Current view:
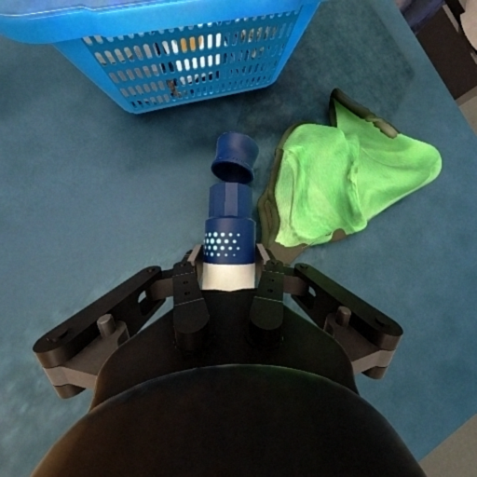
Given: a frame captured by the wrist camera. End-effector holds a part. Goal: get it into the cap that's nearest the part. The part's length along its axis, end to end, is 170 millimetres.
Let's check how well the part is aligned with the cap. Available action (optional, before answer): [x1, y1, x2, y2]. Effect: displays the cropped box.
[130, 90, 360, 320]
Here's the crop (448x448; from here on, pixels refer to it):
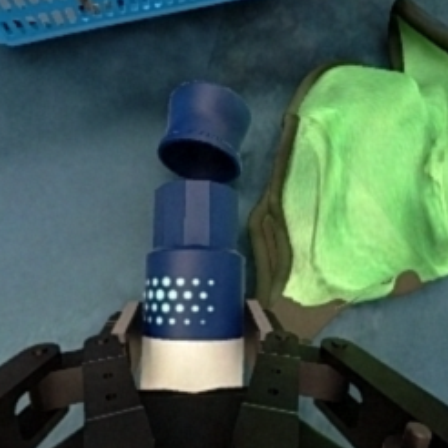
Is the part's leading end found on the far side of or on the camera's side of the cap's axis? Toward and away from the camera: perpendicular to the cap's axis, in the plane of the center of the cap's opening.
Camera's side
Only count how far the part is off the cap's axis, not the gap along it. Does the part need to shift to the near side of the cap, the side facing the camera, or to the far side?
far
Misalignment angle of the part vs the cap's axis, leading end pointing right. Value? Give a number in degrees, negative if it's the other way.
-11
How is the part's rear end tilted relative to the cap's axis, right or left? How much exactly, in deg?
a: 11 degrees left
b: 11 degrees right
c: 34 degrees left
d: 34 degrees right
b
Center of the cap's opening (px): [199, 164]
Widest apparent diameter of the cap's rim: 78 px
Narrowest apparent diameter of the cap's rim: 37 px
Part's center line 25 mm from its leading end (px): [195, 245]
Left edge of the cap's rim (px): [161, 154]
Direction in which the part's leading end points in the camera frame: [0.02, -1.00, 0.04]
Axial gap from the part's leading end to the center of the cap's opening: 25 mm
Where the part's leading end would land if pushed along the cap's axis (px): [206, 149]
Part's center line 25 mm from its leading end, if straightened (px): [185, 243]
